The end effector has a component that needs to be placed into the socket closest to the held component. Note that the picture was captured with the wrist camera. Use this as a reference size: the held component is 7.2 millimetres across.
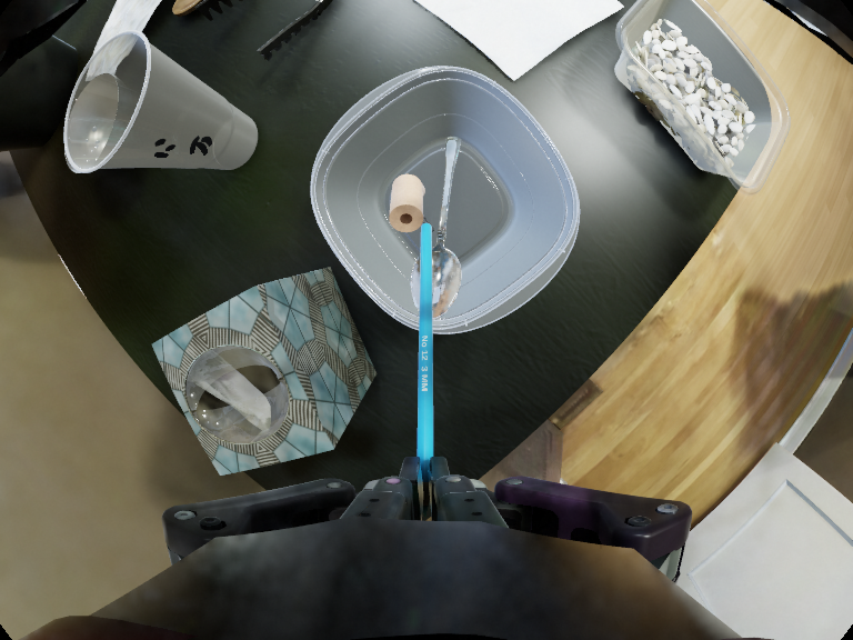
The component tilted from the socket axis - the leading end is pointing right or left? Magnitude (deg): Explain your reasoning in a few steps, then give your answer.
Leading end at (426, 226)
50 mm back along its center line: (426, 283)
If it were straight, that would be at (428, 277)
The difference has a component of 2.2 px left
At about 1.76 px/mm, that's 2.2 / 1.76 = 1.2 mm
Its back end leans asin(1.2 / 50) = 1° that way, so its leading end points right
Final answer: right, 1 deg

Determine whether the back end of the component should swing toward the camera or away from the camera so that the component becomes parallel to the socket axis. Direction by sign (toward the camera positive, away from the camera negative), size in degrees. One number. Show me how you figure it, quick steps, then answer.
Leading end at (426, 226)
50 mm back along its center line: (426, 283)
If it were straight, that would be at (428, 277)
The difference has a component of 6.1 px away from the camera
At about 1.28 px/mm, that's 6.1 / 1.28 = 4.8 mm
Its back end leans asin(4.8 / 50) = 6° that way, so its leading end points toward the camera
Final answer: 6

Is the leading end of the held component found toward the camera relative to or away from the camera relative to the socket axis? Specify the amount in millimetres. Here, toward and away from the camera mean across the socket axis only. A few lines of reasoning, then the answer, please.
Leading end at (426, 226), socket at (406, 218)
Gap along the axis ≈ 8.1 mm
Pushed straight in, it lands at (426, 219)
Its miss has a component of 1.1 px away from the camera
Scale that way ≈ 1.2 px/mm
Offset = 1.1 / 1.2 = 0.9 mm
Final answer: away, 0.9 mm

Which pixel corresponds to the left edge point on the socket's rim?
(399, 218)
